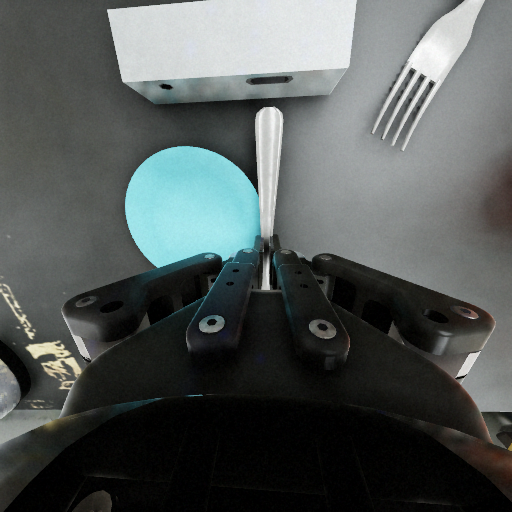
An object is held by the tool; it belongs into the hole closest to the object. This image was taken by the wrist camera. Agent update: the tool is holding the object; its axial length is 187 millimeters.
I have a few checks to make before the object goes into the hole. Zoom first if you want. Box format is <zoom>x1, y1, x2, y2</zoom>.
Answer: <zoom>180, 40, 370, 230</zoom>
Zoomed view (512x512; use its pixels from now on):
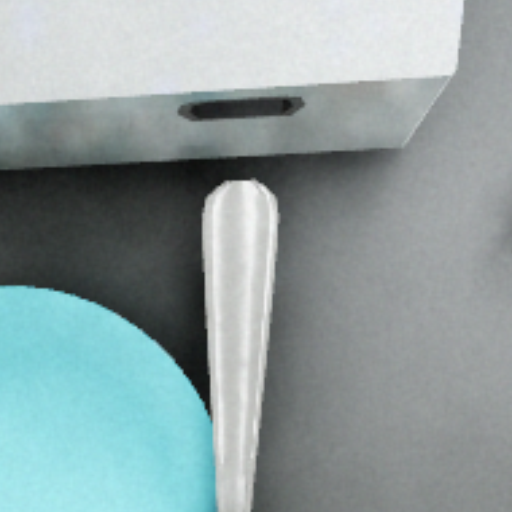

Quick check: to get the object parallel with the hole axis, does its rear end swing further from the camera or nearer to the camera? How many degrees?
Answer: nearer, 1.4 degrees
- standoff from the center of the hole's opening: 10.6 mm
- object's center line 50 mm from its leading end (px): (236, 430)
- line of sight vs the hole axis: 68.6 degrees
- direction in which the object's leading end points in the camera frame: [0.00, -0.93, -0.38]

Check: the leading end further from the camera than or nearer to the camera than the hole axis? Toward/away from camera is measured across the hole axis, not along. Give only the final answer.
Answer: further

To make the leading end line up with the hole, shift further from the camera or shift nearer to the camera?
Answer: nearer
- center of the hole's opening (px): (240, 108)
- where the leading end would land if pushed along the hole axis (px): (241, 116)
